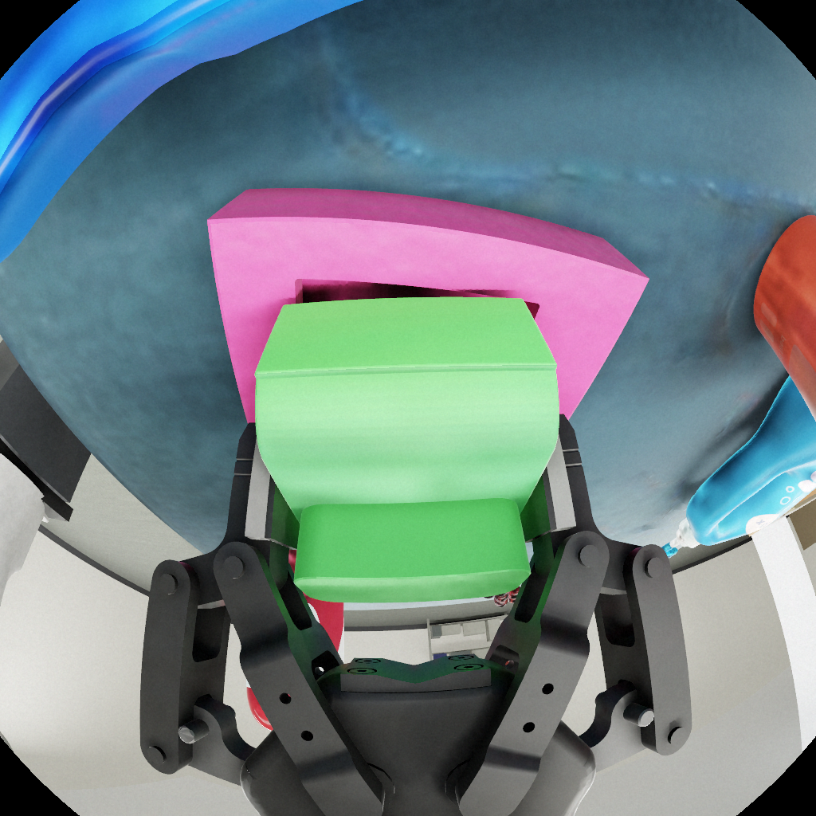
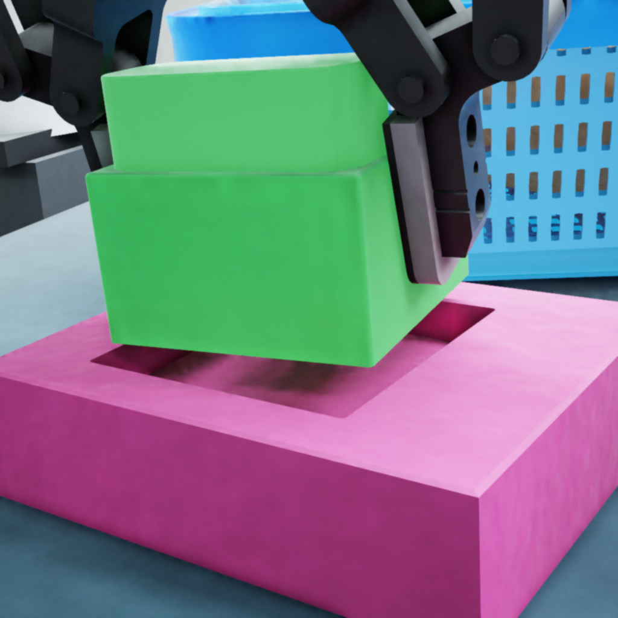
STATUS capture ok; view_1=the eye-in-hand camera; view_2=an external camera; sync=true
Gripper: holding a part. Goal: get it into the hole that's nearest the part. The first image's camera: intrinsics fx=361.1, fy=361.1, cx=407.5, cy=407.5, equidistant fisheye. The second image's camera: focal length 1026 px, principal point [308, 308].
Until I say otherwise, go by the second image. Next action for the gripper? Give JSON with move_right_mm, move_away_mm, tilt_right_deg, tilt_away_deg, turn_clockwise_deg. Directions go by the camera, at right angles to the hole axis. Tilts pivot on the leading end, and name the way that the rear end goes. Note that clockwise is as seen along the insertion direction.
{"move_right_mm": -0.6, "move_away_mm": -2.9, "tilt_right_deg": 1, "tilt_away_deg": -1, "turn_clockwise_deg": 9}
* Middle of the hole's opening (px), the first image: [406, 380]
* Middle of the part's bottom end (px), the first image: [405, 387]
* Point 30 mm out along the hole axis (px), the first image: [412, 458]
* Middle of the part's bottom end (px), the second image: [299, 306]
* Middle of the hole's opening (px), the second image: [298, 334]
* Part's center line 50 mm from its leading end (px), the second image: [277, 86]
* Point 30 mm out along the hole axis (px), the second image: [288, 207]
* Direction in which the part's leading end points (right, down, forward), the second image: [0.09, 0.94, 0.32]
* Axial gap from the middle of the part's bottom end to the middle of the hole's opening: 5.8 mm
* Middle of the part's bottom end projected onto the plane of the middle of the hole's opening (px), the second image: [300, 329]
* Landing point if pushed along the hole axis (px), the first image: [404, 374]
